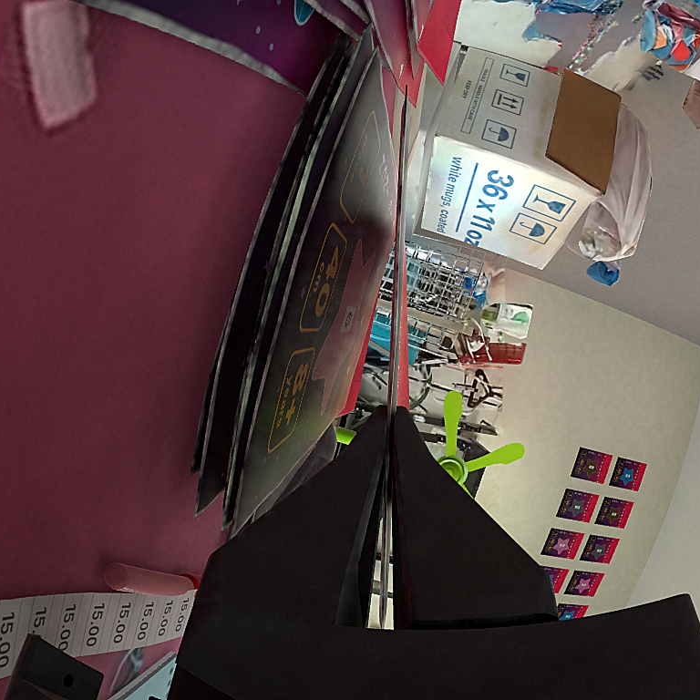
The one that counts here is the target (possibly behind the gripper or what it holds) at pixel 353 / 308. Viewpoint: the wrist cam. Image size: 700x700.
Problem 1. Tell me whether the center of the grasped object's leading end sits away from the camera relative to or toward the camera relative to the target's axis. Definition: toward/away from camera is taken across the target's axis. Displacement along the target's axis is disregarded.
toward

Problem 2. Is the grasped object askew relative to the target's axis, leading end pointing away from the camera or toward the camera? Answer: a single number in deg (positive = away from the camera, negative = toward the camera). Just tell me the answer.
-1

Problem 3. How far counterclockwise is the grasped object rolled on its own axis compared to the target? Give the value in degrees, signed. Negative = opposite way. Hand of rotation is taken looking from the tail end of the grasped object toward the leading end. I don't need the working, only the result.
-1

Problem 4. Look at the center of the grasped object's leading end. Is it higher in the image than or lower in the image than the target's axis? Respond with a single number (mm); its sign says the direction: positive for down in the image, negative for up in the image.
17.9
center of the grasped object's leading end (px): [394, 354]
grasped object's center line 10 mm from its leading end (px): [413, 355]
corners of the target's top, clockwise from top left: [384, 50], [401, 221], [345, 407], [237, 540]
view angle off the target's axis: 81°
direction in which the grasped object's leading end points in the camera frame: [-1.00, -0.05, 0.01]
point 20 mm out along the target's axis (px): [386, 317]
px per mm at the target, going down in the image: 1.7
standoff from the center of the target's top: 30.9 mm
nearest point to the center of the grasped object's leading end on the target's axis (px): [404, 323]
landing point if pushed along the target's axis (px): [338, 337]
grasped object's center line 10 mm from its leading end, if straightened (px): [412, 359]
